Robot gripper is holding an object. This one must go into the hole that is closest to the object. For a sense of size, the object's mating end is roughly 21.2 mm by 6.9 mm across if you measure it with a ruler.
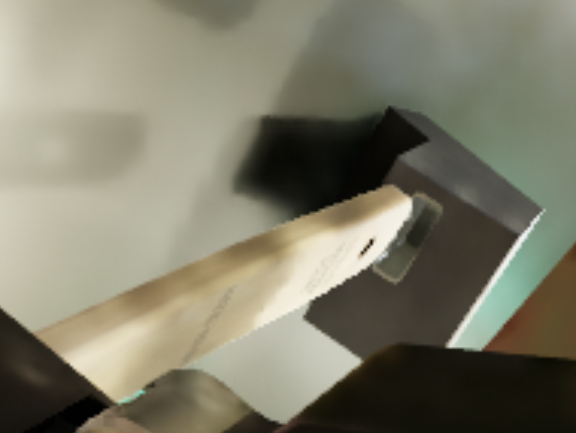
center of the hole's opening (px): (406, 238)
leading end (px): (387, 221)
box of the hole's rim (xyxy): [372, 194, 442, 282]
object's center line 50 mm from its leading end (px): (297, 266)
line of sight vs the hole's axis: 19°
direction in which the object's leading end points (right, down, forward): [0.47, -0.16, 0.87]
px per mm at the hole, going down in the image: 3.9
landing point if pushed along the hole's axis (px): (410, 205)
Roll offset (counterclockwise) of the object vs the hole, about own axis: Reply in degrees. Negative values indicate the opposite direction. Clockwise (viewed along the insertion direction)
-3
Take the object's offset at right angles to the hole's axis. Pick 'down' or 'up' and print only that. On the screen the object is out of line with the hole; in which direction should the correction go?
down
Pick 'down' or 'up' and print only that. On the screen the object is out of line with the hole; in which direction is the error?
up
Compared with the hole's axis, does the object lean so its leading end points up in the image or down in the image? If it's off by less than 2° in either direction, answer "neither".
neither
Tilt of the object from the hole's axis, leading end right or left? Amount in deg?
right, 4°
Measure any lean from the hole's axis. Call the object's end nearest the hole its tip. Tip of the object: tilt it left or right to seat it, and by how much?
Left by 4°
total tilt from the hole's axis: 4°
